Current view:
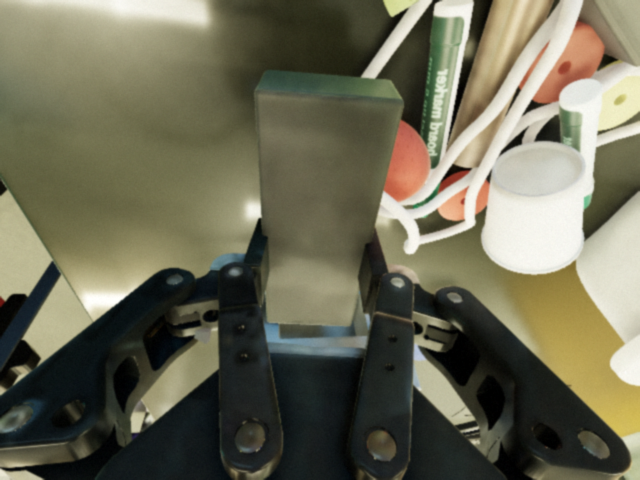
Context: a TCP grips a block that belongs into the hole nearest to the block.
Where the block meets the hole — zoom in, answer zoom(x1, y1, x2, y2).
zoom(100, 20, 490, 410)
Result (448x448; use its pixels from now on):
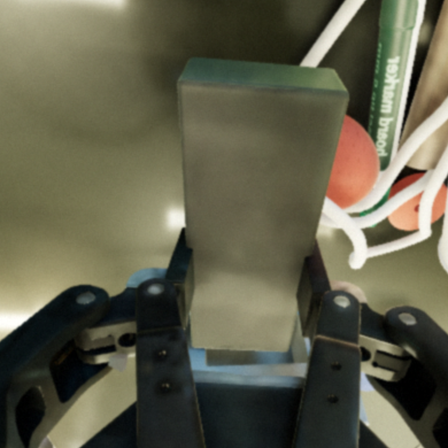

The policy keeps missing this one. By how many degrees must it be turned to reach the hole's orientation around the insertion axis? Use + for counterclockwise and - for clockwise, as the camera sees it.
5°

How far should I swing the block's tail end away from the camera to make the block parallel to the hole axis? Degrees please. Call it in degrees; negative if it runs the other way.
-4

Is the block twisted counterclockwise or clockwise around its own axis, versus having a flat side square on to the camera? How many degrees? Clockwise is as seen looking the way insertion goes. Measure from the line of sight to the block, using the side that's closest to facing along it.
counterclockwise, 3 deg

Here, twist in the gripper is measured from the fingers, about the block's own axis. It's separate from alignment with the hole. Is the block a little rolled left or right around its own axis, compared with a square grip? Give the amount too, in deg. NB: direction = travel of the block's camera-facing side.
right, 1 deg

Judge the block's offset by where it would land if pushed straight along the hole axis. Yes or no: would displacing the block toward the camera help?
Yes

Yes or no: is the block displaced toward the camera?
No

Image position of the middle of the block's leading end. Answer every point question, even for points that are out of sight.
(241, 329)

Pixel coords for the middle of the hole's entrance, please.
(255, 338)

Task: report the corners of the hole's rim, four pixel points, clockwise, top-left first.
(205, 315), (299, 313), (309, 362), (204, 366)

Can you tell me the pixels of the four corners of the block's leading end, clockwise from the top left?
(197, 308), (285, 312), (288, 353), (191, 348)

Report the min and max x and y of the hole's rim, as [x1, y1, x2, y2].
[204, 313, 309, 366]

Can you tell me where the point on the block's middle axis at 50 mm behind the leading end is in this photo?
(247, 255)

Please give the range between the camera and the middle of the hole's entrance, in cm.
18.9 cm

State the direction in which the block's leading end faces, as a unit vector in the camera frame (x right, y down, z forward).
[-0.08, 0.76, 0.65]

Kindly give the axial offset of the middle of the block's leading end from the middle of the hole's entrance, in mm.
1.3 mm

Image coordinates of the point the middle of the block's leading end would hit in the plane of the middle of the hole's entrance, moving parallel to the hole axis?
(240, 331)
